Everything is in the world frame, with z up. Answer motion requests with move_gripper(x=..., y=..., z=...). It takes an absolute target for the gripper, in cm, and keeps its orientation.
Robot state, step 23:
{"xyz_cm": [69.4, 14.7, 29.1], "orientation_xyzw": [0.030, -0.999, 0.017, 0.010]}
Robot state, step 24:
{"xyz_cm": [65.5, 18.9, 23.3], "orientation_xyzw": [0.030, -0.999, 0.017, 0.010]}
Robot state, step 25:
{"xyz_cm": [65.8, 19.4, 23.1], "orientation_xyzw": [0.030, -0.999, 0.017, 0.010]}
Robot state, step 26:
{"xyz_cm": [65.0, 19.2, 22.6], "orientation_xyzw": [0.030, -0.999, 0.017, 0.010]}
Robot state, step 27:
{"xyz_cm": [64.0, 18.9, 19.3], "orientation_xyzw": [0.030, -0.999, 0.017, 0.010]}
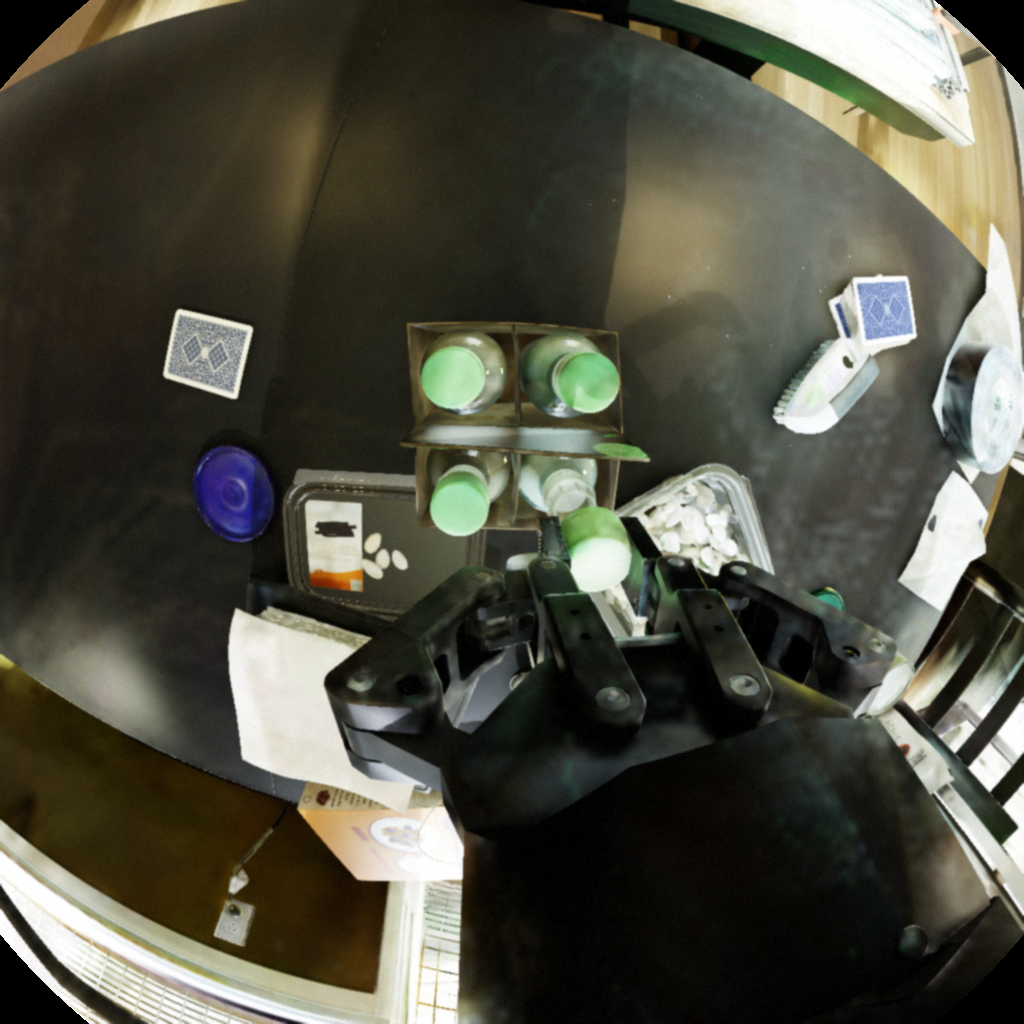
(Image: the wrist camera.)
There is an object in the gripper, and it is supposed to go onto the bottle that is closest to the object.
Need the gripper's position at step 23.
[69.4, 14.7, 29.1]
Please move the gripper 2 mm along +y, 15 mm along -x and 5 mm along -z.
move_gripper(x=62.5, y=19.1, z=18.8)
